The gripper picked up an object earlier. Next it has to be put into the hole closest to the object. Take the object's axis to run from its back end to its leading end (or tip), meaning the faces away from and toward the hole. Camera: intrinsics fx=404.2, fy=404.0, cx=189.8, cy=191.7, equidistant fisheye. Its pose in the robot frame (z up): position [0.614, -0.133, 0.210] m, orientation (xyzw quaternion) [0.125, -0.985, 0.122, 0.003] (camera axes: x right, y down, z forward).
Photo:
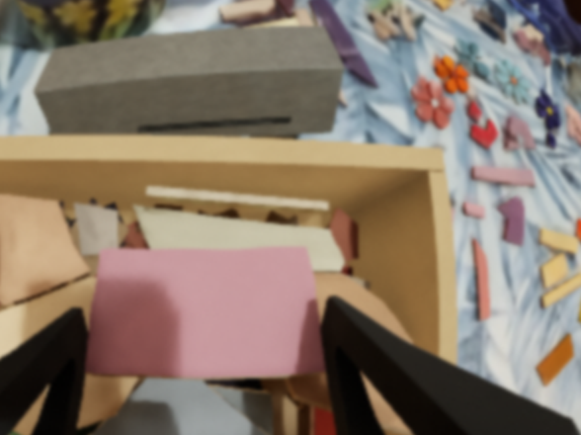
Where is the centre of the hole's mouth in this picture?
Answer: (213, 124)

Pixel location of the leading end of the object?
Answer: (203, 250)

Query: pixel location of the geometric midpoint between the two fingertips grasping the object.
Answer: (204, 321)

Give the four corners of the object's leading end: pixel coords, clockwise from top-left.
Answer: (100, 247), (306, 244), (304, 249), (102, 252)

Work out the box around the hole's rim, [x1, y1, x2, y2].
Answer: [135, 116, 290, 133]

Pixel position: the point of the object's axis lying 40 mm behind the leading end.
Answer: (204, 370)

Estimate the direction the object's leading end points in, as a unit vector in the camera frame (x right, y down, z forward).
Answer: [0.01, -0.79, 0.61]

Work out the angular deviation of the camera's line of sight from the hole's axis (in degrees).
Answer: 42°

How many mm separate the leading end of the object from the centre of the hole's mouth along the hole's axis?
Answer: 69 mm

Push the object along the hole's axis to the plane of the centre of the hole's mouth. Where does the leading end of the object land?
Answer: (202, 111)

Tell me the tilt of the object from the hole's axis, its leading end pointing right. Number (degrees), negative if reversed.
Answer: 0

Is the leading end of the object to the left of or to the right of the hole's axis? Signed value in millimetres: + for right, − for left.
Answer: -5

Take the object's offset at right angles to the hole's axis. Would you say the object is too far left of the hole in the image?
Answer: Yes

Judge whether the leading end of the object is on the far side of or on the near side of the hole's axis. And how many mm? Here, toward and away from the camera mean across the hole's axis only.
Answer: Near side, 7 mm

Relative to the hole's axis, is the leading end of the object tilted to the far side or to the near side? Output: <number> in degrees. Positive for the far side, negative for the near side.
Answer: -1

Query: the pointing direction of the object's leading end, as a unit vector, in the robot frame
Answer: [0.20, -0.89, -0.40]

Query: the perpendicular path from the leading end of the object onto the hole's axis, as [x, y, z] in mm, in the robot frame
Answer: [-6.0, 1.6, -6.3]

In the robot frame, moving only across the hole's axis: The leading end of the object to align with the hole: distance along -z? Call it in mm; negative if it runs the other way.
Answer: +6

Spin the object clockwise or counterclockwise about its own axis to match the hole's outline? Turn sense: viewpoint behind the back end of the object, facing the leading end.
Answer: Counterclockwise

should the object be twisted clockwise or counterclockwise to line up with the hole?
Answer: counterclockwise

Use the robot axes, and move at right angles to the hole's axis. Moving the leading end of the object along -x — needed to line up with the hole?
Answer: Yes

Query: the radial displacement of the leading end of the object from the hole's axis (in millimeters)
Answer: 9 mm
